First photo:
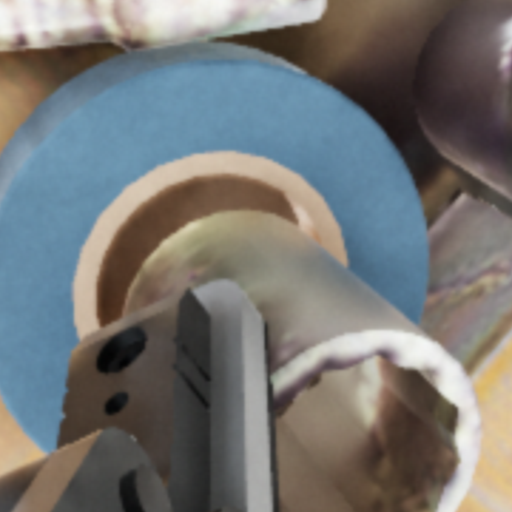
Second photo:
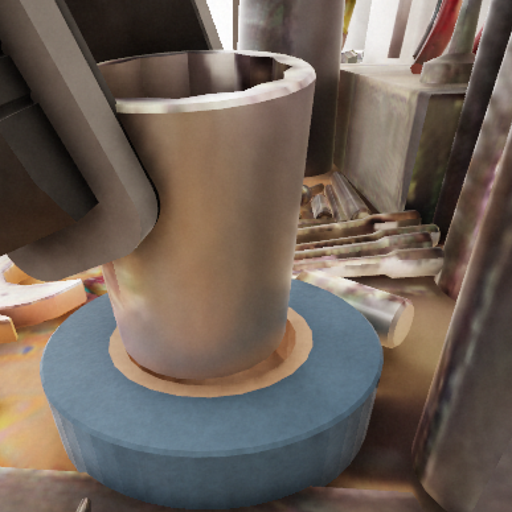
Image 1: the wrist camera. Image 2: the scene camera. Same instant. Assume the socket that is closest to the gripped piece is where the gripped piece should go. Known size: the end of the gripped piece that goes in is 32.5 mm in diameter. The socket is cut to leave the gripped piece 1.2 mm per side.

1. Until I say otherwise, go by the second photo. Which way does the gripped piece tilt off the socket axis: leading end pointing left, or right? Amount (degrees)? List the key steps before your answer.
Leading end at (203, 323)
30 mm back along its center line: (190, 157)
If it were straight, that would be at (192, 150)
The difference has a component of 3.0 px left
At about 6.64 px/mm, that's 3.0 / 6.64 = 0.5 mm
Its tail end leans asin(0.5 / 30) = 1° that way, so its leading end points right
Answer: 1 degree right
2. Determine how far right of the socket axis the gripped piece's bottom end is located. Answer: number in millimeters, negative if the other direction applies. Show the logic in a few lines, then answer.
Leading end at (203, 323), socket at (210, 334)
Gap along the axis ≈ 4.0 mm
Pushed straight in, it lands at (204, 340)
Its miss has a component of 6.6 px left
Scale that way ≈ 4.89 px/mm
Offset = 6.6 / 4.89 = 1.3 mm
Answer: -1.3
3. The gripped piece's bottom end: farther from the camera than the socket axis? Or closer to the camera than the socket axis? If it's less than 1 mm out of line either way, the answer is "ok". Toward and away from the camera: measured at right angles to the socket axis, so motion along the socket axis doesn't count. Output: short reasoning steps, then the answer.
The second photo: leading end at (203, 323), socket at (210, 334)
The first photo: leading end at (228, 314), socket at (213, 289)
Let g be the gap along the axis, d the offset away from the second photo's camera, and s the offset to the right in the second photo
s ≈ -1.3 mm
In the second photo it looks 2.3 mm out along the axis: 0.86 g + 0.51 d = 2.3
In the first photo it looks 4.1 mm out along the axis: 0.43 g - 0.84 d - 0.32 s = 4.1
Solving: g = 4.0 mm, d = -2.3 mm
Answer: closer
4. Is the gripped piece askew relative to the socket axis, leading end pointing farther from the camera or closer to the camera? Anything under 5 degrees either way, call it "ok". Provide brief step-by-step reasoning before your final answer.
Leading end at (203, 323)
30 mm back along its center line: (190, 157)
If it were straight, that would be at (192, 150)
The difference has a component of 4.8 px closer to the camera
At about 1.27 px/mm, that's 4.8 / 1.27 = 3.8 mm
Its tail end leans asin(3.8 / 30) = 7° that way, so its leading end points farther from the camera
Answer: farther
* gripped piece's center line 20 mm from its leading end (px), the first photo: (284, 382)
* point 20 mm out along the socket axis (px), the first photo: (253, 343)
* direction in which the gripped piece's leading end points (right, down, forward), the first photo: [-0.33, -0.27, 0.91]
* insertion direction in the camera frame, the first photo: [-0.24, -0.19, 0.95]
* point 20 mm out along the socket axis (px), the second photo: (205, 237)
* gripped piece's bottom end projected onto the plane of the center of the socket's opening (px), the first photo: (221, 304)
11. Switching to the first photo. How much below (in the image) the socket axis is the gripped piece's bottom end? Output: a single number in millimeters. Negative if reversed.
2.4
